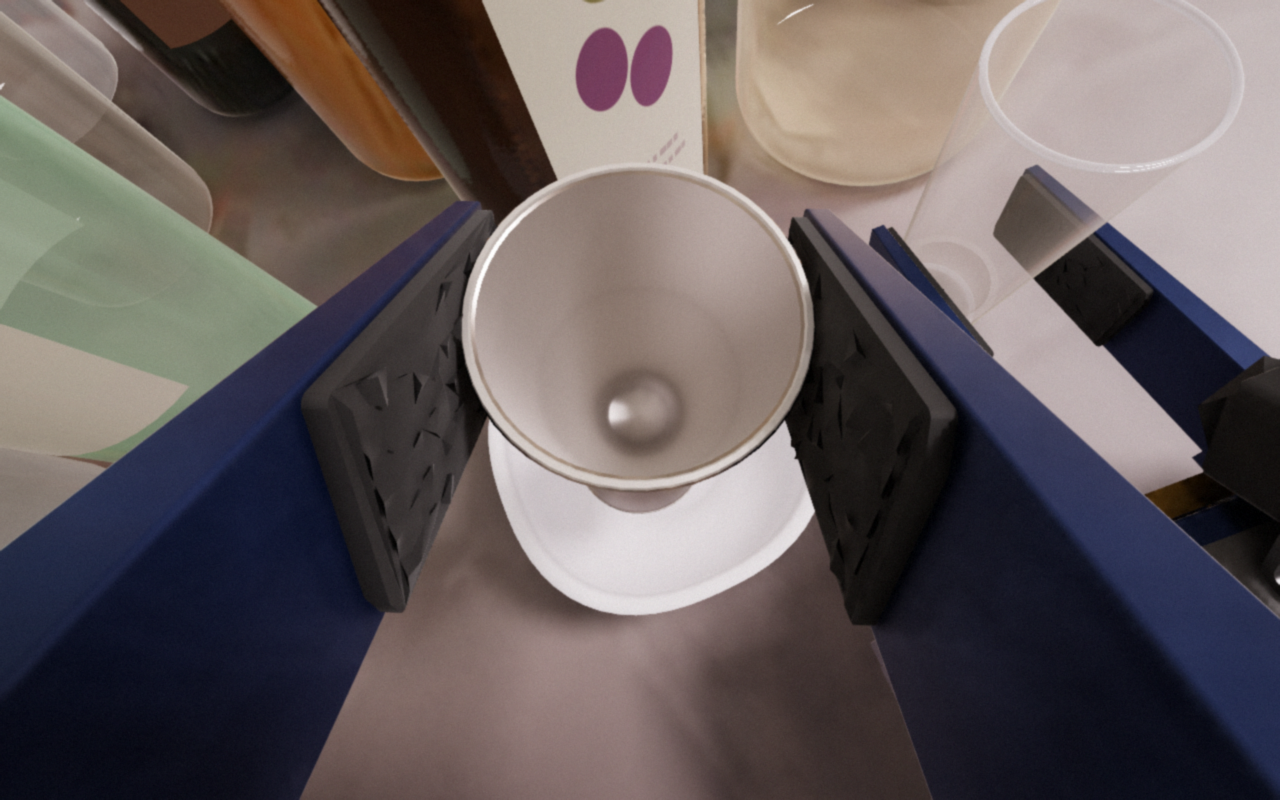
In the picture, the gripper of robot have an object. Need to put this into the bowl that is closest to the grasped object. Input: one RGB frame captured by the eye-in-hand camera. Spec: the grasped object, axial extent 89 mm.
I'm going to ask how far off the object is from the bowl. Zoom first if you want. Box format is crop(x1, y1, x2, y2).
crop(270, 50, 1020, 800)
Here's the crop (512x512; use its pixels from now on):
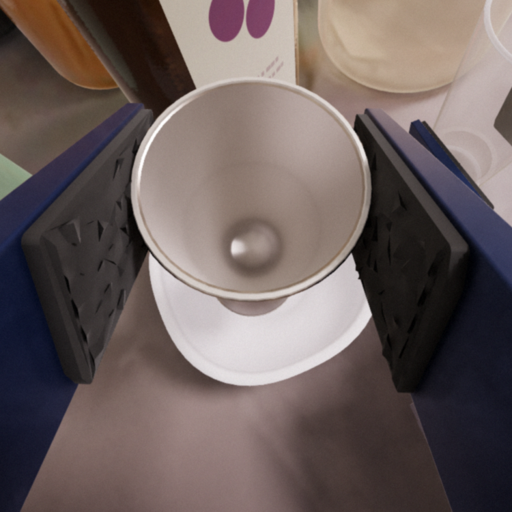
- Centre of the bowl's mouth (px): (258, 262)
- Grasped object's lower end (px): (252, 271)
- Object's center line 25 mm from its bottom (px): (253, 259)
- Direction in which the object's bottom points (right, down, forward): [-0.01, 0.26, 0.97]
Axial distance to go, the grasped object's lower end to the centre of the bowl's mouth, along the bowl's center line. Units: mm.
Can't tell exactly from nearly end-on: probably 16 to 35 mm. A look from the side would help.
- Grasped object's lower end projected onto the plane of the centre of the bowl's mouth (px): (258, 280)
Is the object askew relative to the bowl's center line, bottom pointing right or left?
Left
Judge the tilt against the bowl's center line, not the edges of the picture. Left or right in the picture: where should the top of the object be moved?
Left
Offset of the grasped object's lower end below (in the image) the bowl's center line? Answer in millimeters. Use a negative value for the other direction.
+9
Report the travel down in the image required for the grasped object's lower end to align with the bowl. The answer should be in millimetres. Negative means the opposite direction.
-9
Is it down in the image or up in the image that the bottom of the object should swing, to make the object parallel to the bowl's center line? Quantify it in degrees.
1.4 deg down
